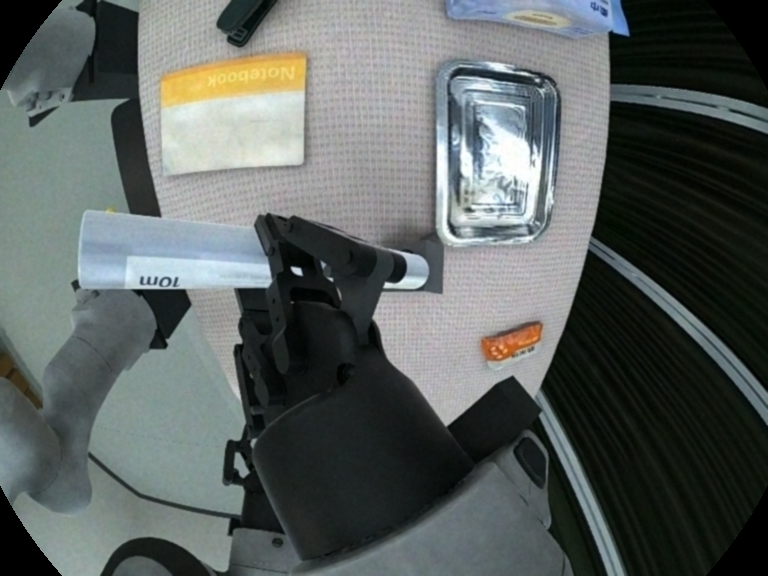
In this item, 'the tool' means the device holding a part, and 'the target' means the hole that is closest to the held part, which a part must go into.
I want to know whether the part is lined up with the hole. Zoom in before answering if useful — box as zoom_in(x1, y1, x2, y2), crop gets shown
zoom_in(350, 230, 460, 340)
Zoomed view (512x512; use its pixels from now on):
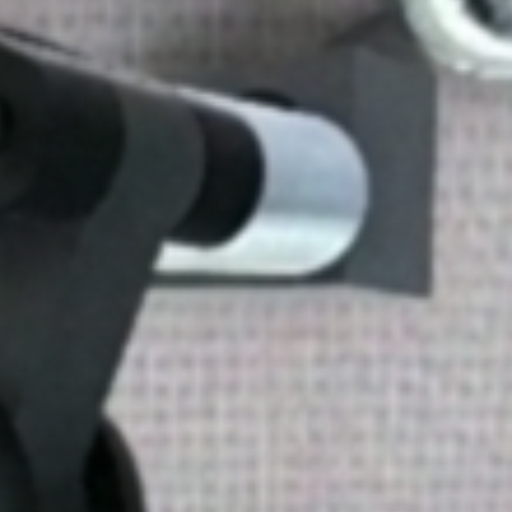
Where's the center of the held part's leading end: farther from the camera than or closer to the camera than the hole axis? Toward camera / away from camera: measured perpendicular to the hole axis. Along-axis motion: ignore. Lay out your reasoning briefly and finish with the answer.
Leading end at (300, 194), hole at (252, 164)
Gap along the axis ≈ 9.4 mm
Pushed straight in, it lands at (322, 199)
Its miss has a component of 76.2 px closer to the camera
Scale that way ≈ 3.06 px/mm
Offset = 76.2 / 3.06 = 24.9 mm
Final answer: closer
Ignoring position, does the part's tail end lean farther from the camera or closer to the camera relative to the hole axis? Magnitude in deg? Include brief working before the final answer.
If it were straight, the part would be seen about 38° from end-on
It's seen about 30° from end-on
Its tail end leans 38 - 30 = 8° closer to the camera, so its leading end points farther from the camera
Final answer: closer, 8 degrees
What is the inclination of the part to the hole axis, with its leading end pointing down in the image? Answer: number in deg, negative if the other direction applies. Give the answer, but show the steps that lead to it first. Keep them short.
Leading end at (300, 194)
10 mm back along its center line: (278, 192)
If it were straight, that would be at (274, 188)
The difference has a component of 3.0 px down in the image
At about 4.22 px/mm, that's 3.0 / 4.22 = 0.7 mm
Its tail end leans asin(0.7 / 10) = 4° that way, so its leading end points up in the image
Final answer: -4
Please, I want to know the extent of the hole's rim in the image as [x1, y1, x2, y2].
[195, 89, 314, 239]
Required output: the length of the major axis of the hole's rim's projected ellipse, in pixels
153 px
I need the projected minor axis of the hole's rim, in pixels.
116 px
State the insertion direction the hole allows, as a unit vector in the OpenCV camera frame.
[0.68, 0.10, 0.73]
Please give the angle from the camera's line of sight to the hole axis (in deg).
41 degrees
